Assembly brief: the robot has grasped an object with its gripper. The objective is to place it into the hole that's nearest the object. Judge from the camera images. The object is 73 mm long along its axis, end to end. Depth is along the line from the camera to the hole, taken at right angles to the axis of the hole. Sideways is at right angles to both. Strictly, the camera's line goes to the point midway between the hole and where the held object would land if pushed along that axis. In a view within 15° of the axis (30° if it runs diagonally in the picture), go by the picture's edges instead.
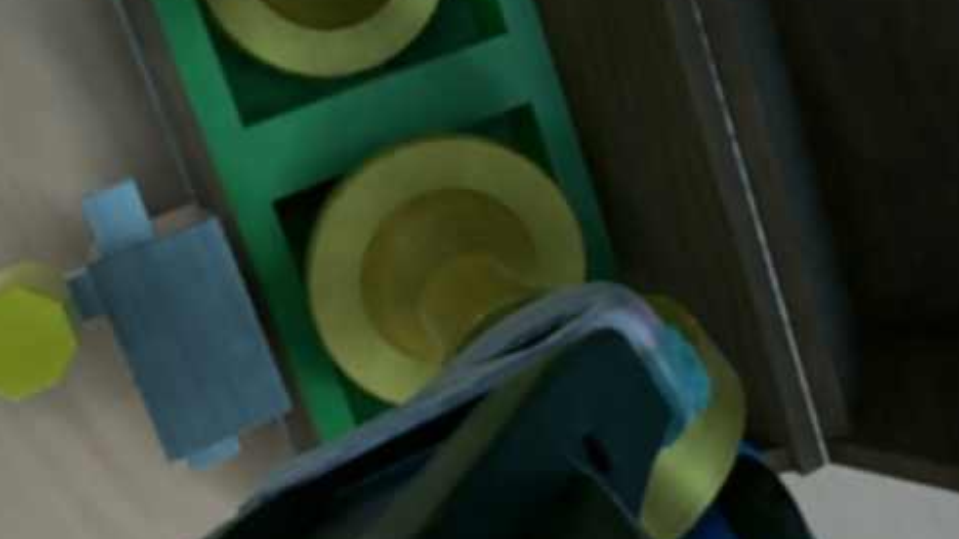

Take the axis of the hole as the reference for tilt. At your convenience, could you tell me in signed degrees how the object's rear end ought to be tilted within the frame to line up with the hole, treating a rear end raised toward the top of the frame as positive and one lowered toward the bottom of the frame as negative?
+8°

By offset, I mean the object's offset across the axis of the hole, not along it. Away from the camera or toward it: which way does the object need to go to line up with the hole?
away

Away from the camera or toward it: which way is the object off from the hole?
toward

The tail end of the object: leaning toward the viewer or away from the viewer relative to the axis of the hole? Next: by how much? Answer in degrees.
Toward, 4°

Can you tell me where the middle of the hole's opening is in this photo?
(452, 280)

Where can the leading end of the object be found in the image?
(442, 267)

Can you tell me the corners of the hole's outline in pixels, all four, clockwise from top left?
(269, 200), (531, 99), (613, 351), (370, 467)

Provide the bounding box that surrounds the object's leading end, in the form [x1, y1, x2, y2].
[305, 131, 573, 397]

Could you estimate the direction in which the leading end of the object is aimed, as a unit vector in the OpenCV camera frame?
[-0.18, -0.17, 0.97]

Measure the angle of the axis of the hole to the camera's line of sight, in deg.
21°

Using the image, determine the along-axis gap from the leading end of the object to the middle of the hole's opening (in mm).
5.8 mm

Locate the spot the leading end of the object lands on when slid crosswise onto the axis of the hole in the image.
(465, 287)

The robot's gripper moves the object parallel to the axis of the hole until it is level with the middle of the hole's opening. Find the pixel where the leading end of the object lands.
(430, 262)
